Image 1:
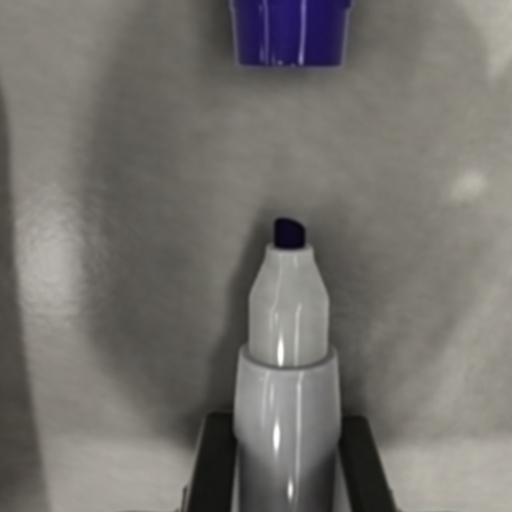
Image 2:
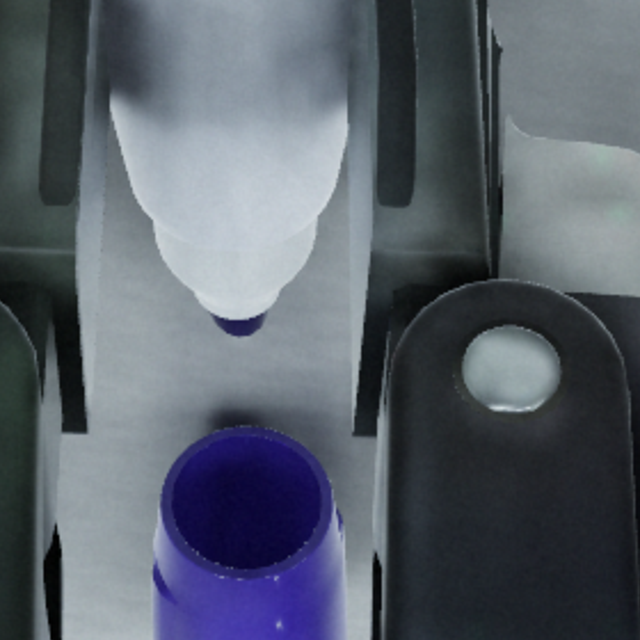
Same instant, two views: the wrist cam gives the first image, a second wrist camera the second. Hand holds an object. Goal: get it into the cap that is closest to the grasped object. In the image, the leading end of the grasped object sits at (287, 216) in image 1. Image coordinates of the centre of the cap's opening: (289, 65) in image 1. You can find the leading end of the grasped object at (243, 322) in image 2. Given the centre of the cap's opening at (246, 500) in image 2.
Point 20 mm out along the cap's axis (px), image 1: (288, 208)
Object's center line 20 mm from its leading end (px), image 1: (285, 343)
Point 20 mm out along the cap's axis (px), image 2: (242, 370)
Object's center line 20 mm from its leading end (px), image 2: (239, 185)
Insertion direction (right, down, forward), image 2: [0.03, 0.68, 0.74]
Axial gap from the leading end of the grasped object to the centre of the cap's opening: 21.9 mm
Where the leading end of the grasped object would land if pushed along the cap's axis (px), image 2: (247, 467)
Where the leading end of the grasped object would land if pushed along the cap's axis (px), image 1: (288, 65)
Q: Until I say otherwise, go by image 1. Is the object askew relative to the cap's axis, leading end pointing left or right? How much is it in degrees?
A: 0°
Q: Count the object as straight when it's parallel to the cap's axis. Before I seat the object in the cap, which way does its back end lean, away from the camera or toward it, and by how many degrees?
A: Toward the camera, by 4 degrees.
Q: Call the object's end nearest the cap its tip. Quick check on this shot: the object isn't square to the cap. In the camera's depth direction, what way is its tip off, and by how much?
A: Away from the camera, 4°
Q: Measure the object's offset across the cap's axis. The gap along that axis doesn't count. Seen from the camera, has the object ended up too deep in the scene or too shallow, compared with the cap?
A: Too deep
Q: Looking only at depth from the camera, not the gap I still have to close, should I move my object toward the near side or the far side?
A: Toward the near side.
